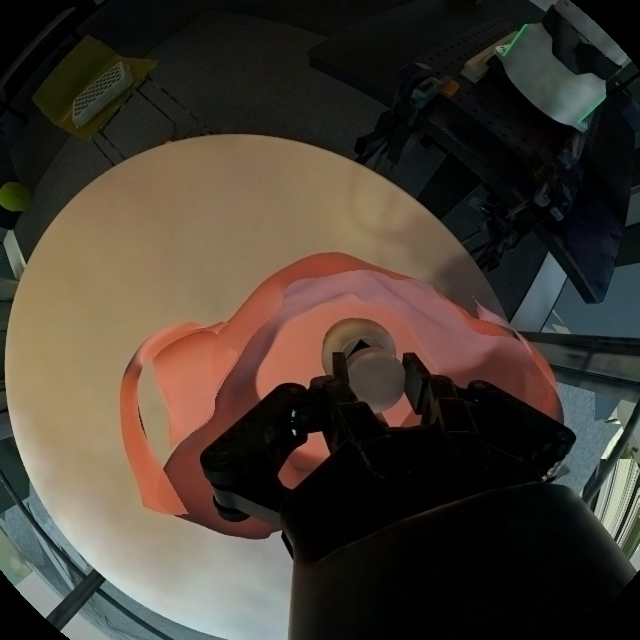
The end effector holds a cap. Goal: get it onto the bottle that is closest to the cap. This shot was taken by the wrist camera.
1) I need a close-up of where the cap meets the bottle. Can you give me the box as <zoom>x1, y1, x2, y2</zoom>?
<zoom>300, 320, 420, 440</zoom>
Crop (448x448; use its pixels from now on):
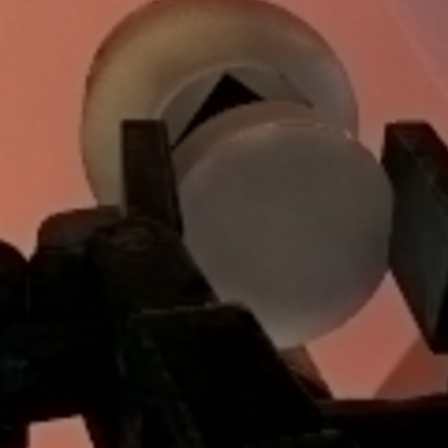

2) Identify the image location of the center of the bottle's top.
(239,156)

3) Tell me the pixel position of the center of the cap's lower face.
(264,213)

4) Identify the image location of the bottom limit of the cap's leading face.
(256,317)

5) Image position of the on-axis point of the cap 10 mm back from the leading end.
(279,236)

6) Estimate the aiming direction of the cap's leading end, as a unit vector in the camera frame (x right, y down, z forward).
[-0.06, -0.17, 0.98]

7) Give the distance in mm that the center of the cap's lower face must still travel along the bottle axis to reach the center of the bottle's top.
Unclear when looking along the axis: about 0 to 11 mm. A side view would settle it.

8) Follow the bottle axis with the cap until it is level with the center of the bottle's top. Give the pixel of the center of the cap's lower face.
(259,206)

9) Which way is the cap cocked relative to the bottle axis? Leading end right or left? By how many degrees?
left, 4.8°

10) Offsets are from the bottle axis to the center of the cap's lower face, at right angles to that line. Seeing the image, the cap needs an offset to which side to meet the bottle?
The left

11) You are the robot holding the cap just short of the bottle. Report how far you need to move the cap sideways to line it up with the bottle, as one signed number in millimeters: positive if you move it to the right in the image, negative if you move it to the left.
-4 mm

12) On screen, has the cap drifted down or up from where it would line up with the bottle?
Down

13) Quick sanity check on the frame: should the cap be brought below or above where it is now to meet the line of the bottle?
Above

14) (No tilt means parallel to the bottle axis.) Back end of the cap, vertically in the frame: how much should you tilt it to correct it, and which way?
9.2°, up

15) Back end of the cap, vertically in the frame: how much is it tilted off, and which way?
9.2°, down
